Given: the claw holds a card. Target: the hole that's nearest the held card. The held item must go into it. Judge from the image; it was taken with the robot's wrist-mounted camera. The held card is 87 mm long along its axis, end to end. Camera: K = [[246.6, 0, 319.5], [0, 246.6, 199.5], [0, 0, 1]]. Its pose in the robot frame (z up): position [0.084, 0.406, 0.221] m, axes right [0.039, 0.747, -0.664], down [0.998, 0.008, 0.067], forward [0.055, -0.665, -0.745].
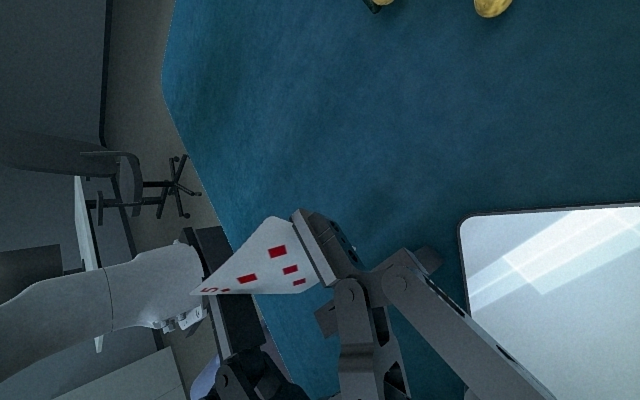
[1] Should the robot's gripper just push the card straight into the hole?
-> No. Shift the card 9 mm toward the bottom of the picture and 23 mm nearer to the camera. Then slide it straight in.
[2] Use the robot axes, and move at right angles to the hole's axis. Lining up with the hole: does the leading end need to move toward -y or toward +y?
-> +y
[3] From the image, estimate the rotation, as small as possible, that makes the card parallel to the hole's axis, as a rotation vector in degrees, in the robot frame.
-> [0, 0, 0]
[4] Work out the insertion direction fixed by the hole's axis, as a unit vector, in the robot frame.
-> [0.38, -0.14, -0.92]
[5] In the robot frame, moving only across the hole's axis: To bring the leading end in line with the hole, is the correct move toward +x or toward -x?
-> +x
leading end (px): (328, 273)
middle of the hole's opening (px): (361, 290)
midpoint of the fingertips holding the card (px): (265, 255)
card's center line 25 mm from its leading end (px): (308, 270)
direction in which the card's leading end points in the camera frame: [0.52, 0.31, 0.80]
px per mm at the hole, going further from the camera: 1.4
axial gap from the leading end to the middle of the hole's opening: 7 mm
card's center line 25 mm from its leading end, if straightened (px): (308, 270)
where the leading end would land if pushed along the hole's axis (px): (332, 273)
